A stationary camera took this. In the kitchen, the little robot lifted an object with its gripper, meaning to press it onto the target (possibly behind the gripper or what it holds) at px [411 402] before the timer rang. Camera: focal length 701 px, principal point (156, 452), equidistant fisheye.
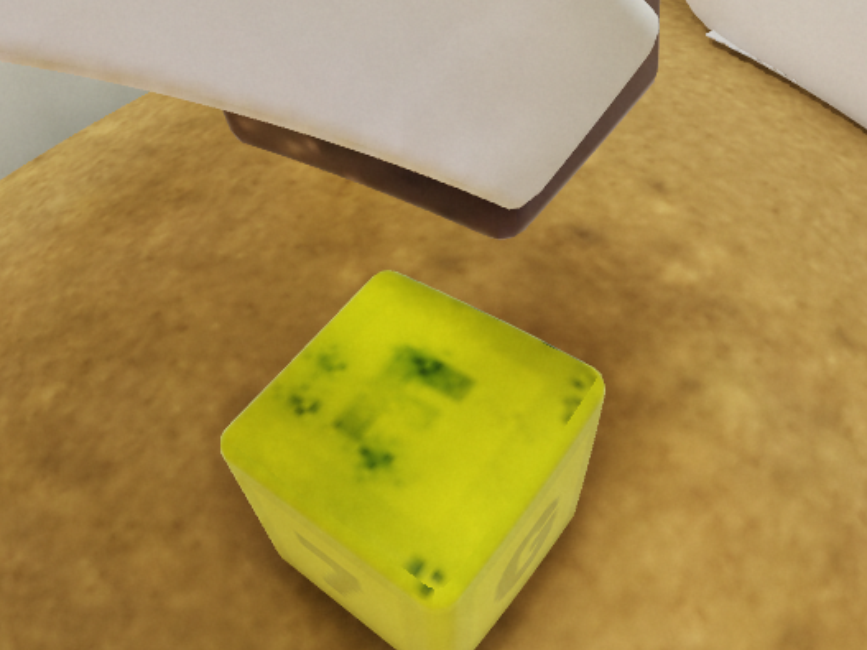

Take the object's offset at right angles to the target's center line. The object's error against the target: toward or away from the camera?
Away
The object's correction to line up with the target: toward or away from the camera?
Toward
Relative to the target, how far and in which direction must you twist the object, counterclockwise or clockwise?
Twist it 2° counterclockwise.
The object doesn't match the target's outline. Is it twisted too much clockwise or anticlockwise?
clockwise
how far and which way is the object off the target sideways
9.1 mm right
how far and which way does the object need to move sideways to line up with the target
9.1 mm left
